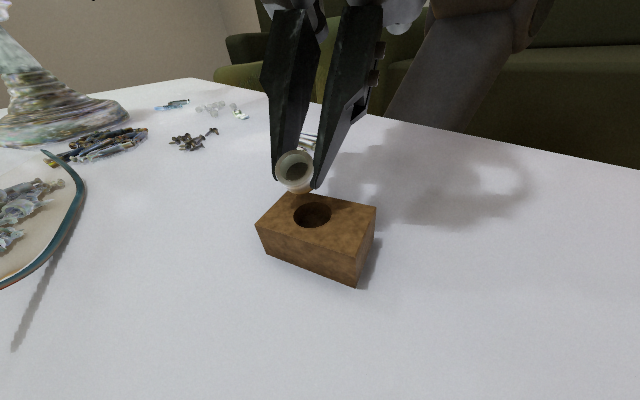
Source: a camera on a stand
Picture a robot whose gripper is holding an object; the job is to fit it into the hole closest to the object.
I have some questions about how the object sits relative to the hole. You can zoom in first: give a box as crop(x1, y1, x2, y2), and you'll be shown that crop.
crop(230, 120, 370, 260)
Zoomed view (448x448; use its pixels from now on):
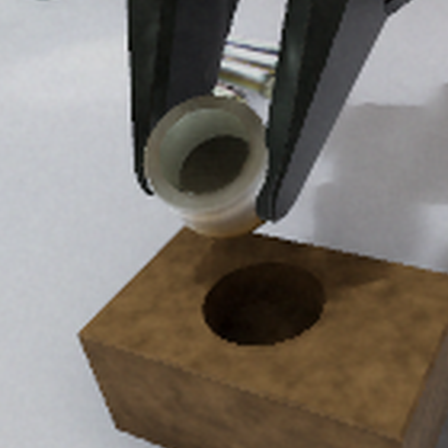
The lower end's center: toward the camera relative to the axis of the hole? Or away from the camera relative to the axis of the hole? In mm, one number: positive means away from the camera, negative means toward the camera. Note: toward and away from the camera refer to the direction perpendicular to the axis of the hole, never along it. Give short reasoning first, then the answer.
Lower end at (232, 191), hole at (263, 301)
Gap along the axis ≈ 11.1 mm
Pushed straight in, it lands at (244, 258)
Its miss has a component of 45.4 px away from the camera
Scale that way ≈ 4.7 px/mm
Offset = 45.4 / 4.7 = 9.7 mm
So: 9.7
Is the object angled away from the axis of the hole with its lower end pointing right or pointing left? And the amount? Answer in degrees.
Right, 12°
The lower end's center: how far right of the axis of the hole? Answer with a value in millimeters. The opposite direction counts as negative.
-1.6
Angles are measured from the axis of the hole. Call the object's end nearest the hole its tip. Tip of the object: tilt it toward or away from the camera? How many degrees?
Toward, 32°
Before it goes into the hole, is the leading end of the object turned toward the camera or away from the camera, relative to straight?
away
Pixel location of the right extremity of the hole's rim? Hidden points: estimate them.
(324, 290)
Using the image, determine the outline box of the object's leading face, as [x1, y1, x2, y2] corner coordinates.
[180, 141, 286, 243]
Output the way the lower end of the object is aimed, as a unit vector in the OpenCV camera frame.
[0.20, 0.30, 0.93]
